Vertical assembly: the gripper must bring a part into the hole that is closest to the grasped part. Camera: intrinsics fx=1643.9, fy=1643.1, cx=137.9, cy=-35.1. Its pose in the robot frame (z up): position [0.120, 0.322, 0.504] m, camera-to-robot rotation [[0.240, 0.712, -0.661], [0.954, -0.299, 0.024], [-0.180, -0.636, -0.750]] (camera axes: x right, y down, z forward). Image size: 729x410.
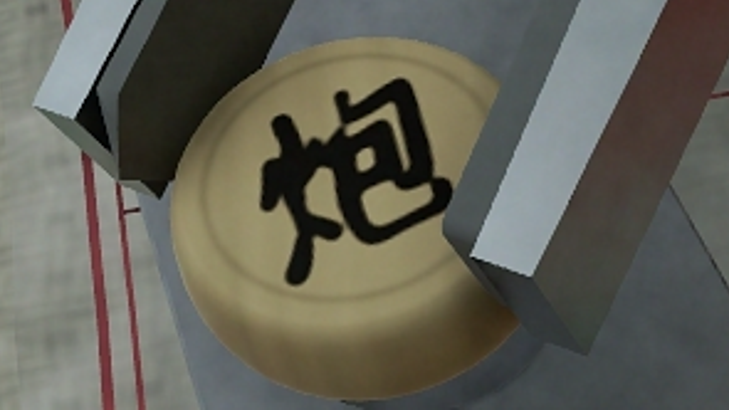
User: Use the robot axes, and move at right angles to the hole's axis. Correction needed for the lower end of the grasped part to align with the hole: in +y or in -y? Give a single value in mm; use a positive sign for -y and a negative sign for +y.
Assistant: -5.2
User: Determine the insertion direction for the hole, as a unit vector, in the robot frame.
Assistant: [0.00, 0.00, -1.00]
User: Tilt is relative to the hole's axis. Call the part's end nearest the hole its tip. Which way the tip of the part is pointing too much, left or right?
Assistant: It points too much to the right.
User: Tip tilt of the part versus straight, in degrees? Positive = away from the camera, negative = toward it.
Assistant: -5°
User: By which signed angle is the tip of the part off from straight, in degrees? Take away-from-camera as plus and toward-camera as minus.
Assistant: -5°
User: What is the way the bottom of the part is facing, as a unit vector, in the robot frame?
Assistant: [0.11, 0.09, -0.99]
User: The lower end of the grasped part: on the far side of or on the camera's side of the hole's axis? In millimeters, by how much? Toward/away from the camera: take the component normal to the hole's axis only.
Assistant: 13.3 mm to the camera's side
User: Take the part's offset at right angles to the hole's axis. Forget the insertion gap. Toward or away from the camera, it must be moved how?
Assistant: Away from the camera
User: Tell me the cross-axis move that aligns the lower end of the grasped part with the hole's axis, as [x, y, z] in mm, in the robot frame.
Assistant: [-12.4, 5.2, 0.0]
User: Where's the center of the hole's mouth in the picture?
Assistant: [403, 265]
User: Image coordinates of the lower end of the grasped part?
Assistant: [375, 253]
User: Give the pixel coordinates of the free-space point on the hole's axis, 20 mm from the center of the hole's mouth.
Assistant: [389, 149]
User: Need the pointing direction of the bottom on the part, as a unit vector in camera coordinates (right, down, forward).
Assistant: [0.29, 0.68, 0.67]
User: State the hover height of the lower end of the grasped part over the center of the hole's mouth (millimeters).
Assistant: 25.8
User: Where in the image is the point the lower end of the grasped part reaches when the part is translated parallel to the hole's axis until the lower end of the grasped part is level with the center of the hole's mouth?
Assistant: [396, 399]
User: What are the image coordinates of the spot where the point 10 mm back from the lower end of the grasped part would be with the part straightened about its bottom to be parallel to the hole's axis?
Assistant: [365, 184]
